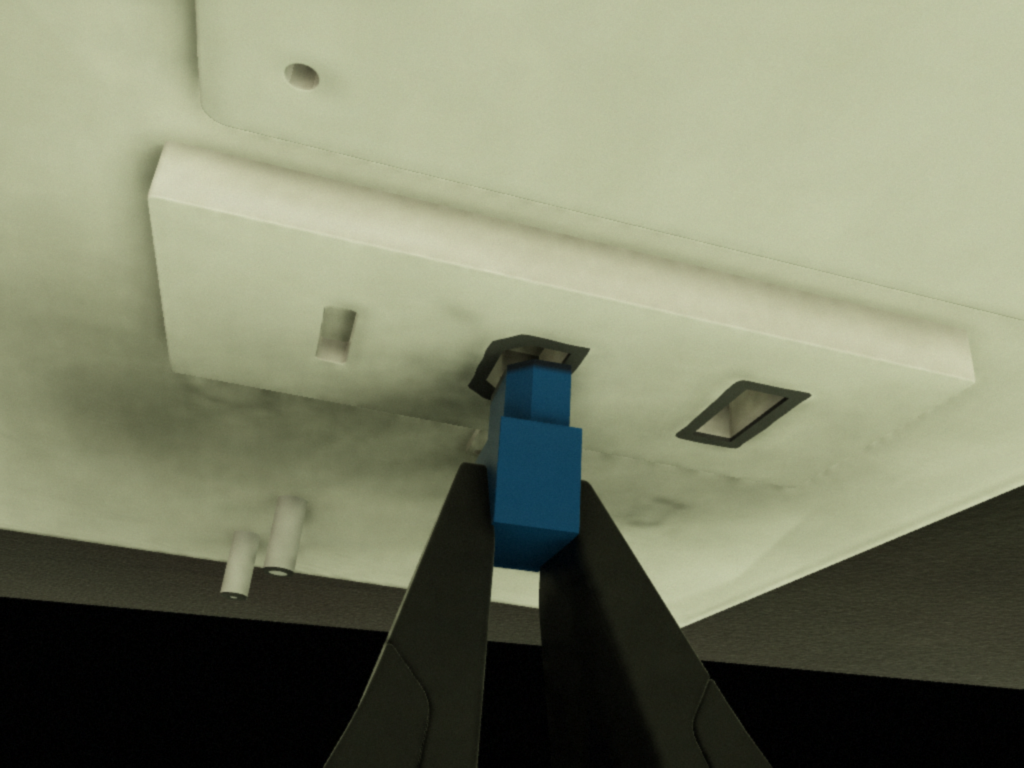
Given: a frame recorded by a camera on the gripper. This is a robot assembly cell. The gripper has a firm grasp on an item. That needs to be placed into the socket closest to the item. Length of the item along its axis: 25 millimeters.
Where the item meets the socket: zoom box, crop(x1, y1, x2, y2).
crop(360, 310, 670, 620)
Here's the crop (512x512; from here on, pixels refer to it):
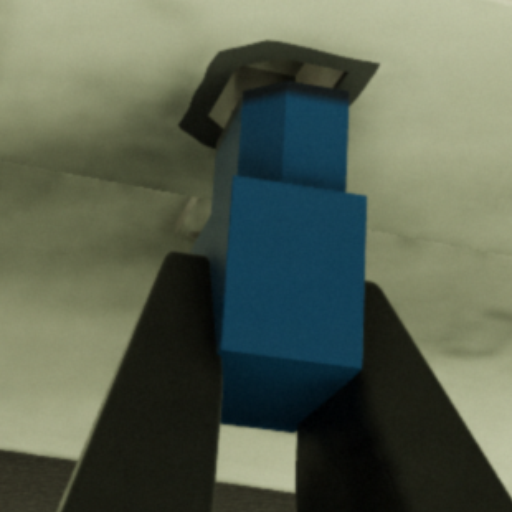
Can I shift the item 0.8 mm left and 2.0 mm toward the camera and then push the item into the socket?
Not yet. That move goes the wrong way. Shift the item 0.8 mm left and 2.0 mm away from the camera. Then guide it straight in.
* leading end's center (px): (276, 125)
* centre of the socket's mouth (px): (269, 104)
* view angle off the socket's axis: 63 degrees
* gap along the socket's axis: 3.1 mm
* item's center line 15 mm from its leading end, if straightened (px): (263, 278)
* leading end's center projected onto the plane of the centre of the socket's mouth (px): (278, 95)
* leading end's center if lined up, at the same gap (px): (266, 134)
